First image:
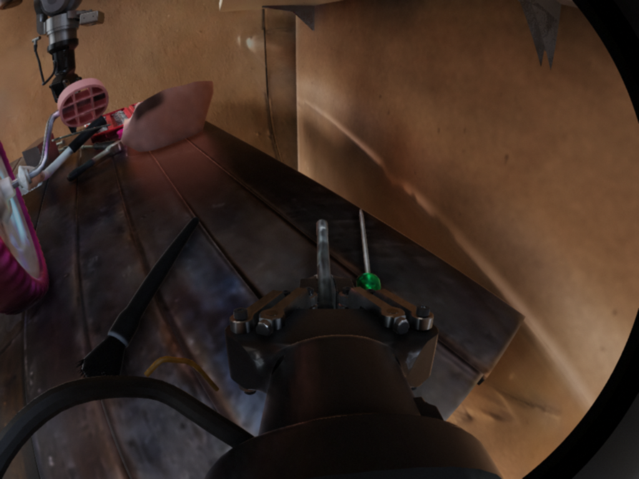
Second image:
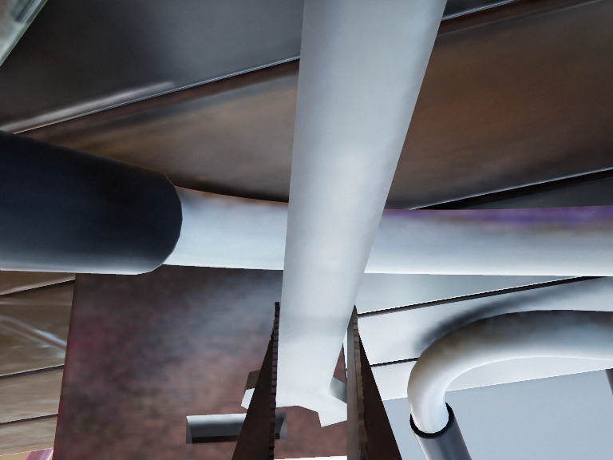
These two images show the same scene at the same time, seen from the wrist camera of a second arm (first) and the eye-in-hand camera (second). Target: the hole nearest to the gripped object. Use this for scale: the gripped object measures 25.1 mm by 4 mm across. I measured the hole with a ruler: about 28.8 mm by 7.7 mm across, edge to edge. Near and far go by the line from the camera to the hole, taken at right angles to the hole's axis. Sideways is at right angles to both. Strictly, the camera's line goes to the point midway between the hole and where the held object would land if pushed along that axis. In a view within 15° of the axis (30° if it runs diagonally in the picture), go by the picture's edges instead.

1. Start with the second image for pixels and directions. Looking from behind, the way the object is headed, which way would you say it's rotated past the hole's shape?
Clockwise.

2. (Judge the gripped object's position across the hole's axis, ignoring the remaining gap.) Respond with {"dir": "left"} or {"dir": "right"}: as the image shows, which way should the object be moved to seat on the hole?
{"dir": "left"}

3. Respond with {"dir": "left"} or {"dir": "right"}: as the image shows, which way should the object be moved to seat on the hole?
{"dir": "left"}

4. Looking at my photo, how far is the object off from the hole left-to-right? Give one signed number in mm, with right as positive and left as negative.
+13.8 mm

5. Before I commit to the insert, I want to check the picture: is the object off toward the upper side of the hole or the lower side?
It's off toward the lower side in the picture.

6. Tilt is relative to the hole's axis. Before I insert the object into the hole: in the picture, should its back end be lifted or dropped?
Dropped

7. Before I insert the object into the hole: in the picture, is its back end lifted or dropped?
Lifted

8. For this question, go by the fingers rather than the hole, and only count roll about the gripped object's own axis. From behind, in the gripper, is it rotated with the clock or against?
with

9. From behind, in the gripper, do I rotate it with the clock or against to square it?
against
